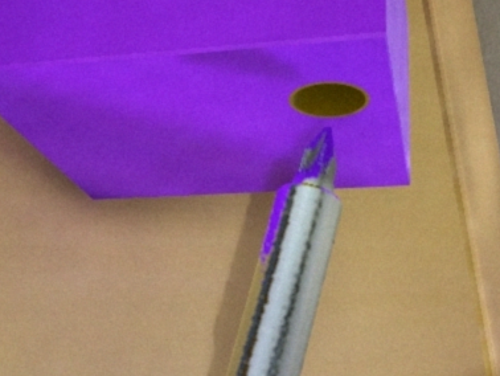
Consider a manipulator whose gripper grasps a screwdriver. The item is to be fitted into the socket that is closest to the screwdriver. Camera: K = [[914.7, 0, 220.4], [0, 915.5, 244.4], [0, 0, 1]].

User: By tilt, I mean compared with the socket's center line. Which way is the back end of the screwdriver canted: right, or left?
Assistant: It's canted left.

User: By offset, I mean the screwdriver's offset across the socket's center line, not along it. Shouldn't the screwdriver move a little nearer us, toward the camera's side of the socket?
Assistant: No

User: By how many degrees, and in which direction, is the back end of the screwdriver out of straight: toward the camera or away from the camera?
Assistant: 4°, toward the camera

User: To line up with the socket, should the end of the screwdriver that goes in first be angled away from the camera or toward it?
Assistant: toward
